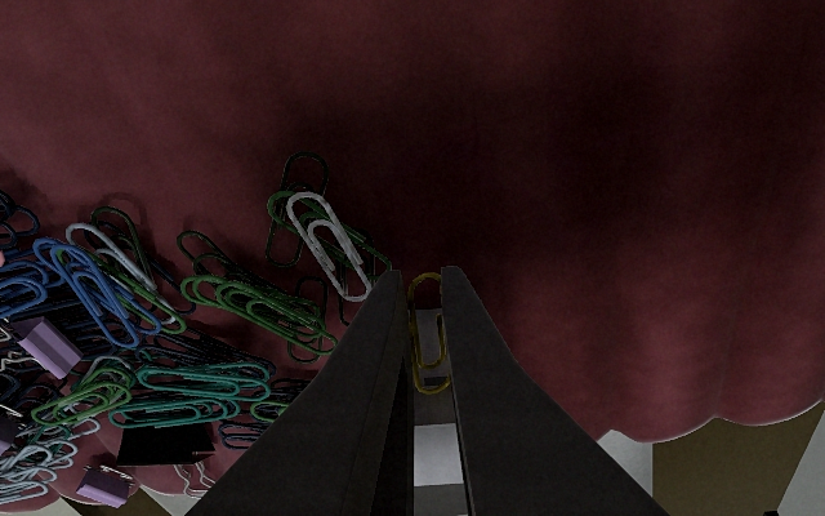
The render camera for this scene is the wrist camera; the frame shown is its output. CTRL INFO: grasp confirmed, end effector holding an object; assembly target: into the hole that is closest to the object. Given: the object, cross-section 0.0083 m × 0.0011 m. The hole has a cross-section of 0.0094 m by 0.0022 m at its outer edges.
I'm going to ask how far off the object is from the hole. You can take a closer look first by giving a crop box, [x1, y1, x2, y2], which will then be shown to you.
[370, 280, 560, 470]
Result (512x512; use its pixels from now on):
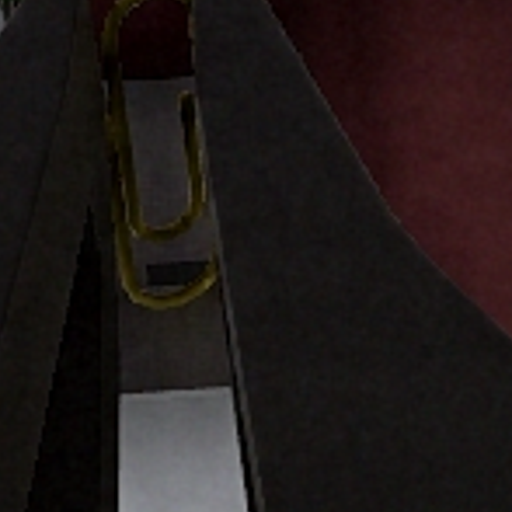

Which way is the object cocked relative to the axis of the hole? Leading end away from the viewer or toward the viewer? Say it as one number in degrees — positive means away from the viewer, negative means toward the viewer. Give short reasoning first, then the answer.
If it were straight, the object would be seen about 37° from end-on
It's seen about 42° from end-on
Its tail end leans 42 - 37 = 5° away from the viewer, so its leading end points toward the viewer
=> -5

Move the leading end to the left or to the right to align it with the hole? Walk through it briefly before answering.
Leading end at (180, 303), hole at (202, 271)
Gap along the axis ≈ 0.7 mm
Pushed straight in, it lands at (180, 309)
Its miss has a component of 25.2 px to the left
Scale that way ≈ 13.34 px/mm
Offset = 25.2 / 13.34 = 1.9 mm
=> right

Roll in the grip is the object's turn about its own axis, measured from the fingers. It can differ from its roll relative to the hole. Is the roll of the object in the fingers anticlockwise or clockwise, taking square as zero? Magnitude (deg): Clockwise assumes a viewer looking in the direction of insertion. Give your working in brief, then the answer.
Across its leading end, its midline runs from (144, 317) to (215, 289)
Square in the fingers, that would run from (141, 306) to (219, 300)
So it's rolled about 22° anticlockwise
=> anticlockwise, 22 deg

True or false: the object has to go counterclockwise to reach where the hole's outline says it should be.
False.

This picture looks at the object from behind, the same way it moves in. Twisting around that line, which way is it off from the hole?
Counterclockwise.
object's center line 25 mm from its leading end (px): (146, 40)
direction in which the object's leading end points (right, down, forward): [0.11, 0.81, 0.57]
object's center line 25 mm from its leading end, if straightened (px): (153, 63)
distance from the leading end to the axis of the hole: 3.7 mm
